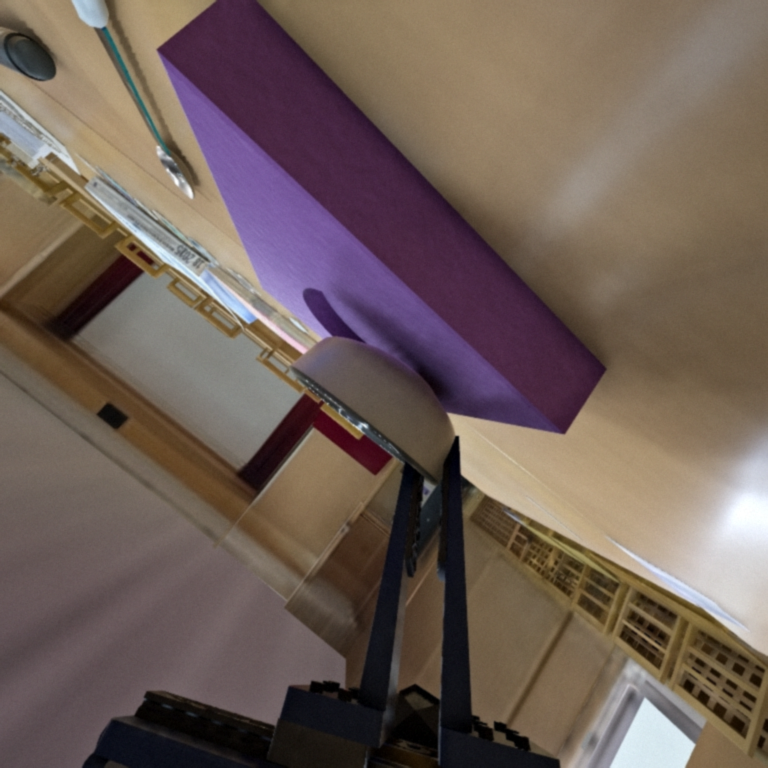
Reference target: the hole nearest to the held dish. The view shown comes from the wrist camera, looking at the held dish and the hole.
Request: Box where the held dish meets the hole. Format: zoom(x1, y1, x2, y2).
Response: zoom(210, 200, 570, 560)
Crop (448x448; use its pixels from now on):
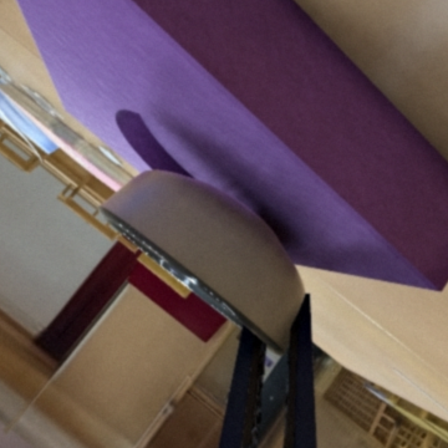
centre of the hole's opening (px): (191, 182)
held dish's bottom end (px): (236, 217)
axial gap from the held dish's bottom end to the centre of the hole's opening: 1.6 mm
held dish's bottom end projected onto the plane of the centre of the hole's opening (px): (239, 214)
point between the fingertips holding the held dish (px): (279, 312)
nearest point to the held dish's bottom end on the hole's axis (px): (189, 185)
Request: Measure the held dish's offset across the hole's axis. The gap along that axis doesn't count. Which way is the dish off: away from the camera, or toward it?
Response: toward
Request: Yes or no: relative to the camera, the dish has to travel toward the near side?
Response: No
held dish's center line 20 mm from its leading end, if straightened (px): (207, 254)
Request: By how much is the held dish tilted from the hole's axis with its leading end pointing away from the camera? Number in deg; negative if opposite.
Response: 1
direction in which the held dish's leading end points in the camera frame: [0.61, -0.77, 0.19]
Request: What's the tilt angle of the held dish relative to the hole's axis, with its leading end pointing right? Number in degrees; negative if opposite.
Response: 0
